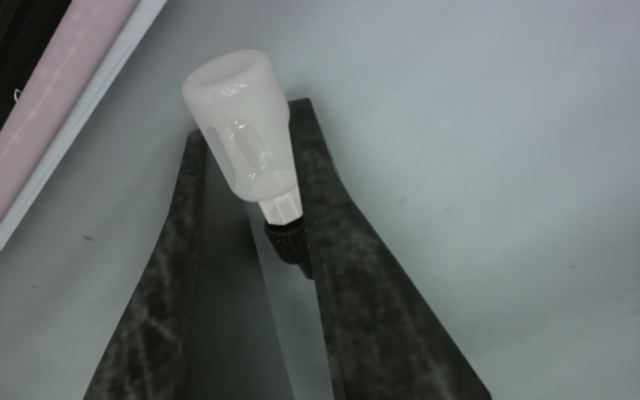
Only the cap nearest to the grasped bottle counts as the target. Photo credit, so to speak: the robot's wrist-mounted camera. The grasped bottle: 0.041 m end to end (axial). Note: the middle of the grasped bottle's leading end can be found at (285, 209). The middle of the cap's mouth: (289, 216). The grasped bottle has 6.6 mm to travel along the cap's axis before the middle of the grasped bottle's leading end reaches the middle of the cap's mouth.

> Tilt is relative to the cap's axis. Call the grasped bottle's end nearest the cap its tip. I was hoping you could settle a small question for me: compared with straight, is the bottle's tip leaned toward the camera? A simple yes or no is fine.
No

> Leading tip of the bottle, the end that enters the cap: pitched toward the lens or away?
Away

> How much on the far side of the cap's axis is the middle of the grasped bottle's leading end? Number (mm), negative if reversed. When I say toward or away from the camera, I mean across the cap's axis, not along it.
-6

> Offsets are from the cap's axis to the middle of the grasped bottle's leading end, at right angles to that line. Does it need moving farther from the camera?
Yes.

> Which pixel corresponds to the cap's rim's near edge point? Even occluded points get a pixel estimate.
(295, 228)

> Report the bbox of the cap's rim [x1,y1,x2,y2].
[266, 200, 311, 232]

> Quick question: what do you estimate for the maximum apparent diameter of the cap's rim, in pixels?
49

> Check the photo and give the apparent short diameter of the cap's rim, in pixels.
27

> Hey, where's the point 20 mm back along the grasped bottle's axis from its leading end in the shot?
(258, 148)

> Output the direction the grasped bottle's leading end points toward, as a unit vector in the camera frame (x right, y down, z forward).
[0.29, 0.75, 0.59]

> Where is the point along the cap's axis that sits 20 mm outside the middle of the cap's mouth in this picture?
(261, 158)

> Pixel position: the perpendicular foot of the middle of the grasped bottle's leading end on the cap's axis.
(280, 198)

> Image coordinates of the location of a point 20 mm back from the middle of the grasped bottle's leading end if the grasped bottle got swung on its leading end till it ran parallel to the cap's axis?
(256, 147)

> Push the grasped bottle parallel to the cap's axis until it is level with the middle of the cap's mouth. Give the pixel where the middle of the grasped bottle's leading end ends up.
(294, 227)

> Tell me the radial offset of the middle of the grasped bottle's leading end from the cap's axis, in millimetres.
6
